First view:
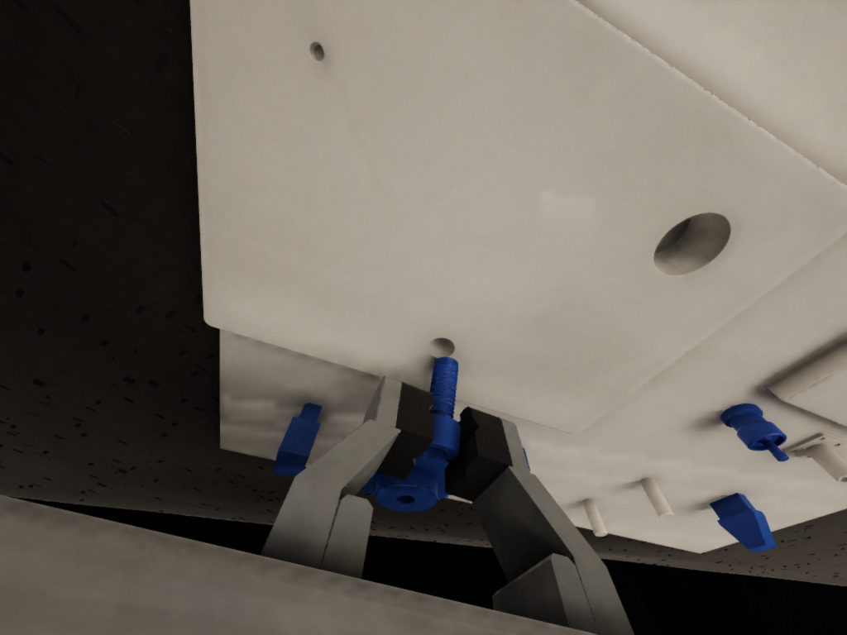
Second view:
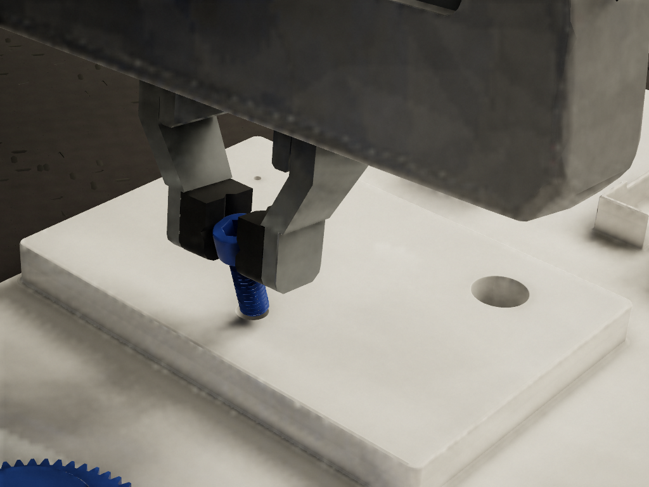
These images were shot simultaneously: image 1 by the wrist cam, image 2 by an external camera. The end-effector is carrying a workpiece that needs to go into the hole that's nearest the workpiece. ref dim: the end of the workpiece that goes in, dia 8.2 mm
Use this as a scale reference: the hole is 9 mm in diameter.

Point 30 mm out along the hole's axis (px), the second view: (255, 216)
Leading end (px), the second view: (254, 307)
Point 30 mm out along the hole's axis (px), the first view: (443, 428)
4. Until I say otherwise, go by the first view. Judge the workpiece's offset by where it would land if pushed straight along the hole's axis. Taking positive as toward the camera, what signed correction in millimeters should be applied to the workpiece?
+3.6 mm
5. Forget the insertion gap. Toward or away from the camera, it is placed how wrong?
Too far away from the camera
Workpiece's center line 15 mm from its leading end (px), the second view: (245, 266)
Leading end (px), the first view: (446, 363)
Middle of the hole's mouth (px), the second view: (252, 310)
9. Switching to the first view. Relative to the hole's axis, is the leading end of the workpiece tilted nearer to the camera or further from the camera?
Nearer
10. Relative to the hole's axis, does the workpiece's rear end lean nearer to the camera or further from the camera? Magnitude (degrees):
11 deg further
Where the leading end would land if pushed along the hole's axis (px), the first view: (446, 356)
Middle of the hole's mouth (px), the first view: (440, 348)
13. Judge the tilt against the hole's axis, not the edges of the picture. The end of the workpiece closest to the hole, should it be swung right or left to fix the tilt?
It should be swung left.
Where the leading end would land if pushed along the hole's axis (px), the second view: (254, 318)
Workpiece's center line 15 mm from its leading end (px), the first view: (440, 405)
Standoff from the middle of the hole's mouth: 3.7 mm
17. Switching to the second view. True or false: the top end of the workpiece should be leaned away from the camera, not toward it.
True
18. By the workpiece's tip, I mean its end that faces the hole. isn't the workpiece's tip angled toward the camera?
no
